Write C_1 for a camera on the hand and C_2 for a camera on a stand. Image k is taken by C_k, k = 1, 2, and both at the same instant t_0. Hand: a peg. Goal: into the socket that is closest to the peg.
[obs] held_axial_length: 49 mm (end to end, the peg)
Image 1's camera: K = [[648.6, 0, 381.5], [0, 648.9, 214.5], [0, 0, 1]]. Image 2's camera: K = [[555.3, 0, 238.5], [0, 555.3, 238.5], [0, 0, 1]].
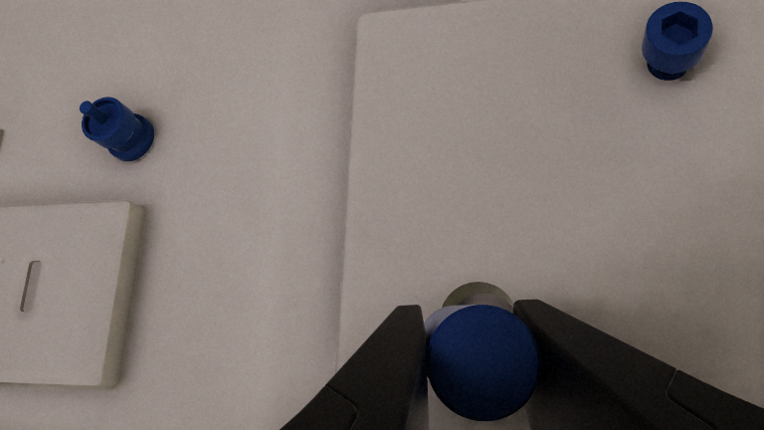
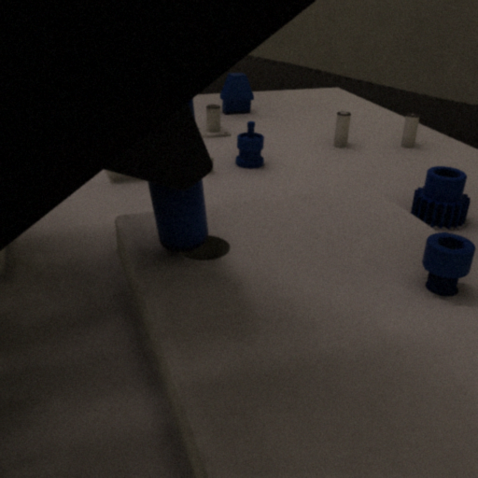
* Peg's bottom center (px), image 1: (455, 343)
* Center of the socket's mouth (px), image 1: (478, 320)
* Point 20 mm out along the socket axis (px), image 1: (466, 304)
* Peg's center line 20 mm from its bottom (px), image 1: (464, 349)
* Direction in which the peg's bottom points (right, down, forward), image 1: [0.03, 0.14, 0.99]
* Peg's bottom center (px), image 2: (184, 236)
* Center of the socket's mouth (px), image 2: (203, 246)
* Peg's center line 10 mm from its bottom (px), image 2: (180, 212)
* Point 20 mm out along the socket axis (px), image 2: (203, 189)
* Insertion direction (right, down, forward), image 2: [-0.03, 0.89, 0.46]
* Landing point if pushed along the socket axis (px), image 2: (184, 242)
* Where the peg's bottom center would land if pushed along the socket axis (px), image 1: (457, 344)
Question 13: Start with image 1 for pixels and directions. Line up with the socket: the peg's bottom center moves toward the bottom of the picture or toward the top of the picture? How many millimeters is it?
5.1 mm up
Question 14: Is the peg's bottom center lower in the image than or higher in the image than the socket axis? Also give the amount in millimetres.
5.1 mm lower
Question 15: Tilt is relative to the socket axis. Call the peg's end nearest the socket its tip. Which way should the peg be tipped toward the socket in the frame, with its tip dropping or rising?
dropping
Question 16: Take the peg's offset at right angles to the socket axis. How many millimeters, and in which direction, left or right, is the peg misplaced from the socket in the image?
4.7 mm, left
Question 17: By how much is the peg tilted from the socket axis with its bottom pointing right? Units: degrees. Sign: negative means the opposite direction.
-12
